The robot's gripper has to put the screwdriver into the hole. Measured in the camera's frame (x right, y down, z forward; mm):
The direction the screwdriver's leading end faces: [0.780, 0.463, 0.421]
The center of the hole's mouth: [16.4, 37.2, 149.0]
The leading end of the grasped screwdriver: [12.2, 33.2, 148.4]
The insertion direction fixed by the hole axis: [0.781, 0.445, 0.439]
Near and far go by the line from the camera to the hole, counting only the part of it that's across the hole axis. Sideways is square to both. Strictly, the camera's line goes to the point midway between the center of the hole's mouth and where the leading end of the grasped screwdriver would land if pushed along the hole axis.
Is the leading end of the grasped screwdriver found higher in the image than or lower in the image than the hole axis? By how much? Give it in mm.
2 mm higher
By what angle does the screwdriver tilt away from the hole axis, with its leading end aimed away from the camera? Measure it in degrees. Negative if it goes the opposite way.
-1
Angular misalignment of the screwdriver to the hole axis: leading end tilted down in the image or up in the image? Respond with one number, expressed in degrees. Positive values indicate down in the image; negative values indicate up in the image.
1
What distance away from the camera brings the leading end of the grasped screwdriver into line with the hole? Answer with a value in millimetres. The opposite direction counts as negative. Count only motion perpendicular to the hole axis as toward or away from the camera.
-2
